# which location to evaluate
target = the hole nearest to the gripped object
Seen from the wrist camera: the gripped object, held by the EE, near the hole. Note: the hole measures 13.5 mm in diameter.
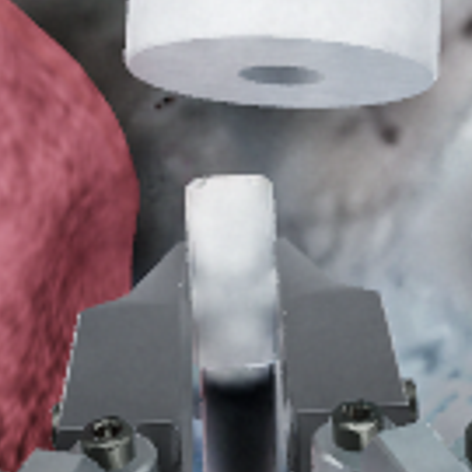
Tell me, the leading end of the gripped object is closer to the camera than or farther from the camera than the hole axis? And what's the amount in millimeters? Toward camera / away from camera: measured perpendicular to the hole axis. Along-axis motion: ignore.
Unclear from this view: somewhere between 11.0 mm closer and 0.0 mm. I'd look again from closer, or from another side.
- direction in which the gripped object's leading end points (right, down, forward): [-0.05, -1.00, 0.07]
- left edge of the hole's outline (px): (236, 73)
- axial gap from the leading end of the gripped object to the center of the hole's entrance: 16.5 mm
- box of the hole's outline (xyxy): [237, 65, 325, 85]
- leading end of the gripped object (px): (229, 176)
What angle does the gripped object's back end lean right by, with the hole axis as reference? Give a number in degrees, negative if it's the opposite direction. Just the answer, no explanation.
6
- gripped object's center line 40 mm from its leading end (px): (242, 451)
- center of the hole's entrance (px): (281, 75)
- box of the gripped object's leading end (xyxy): [185, 173, 271, 178]
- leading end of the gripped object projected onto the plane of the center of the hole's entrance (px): (235, 67)
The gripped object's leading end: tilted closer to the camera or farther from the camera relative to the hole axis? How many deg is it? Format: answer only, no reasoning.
closer, 8 deg
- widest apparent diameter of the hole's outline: 88 px
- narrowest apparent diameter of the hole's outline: 20 px
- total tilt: 10 deg
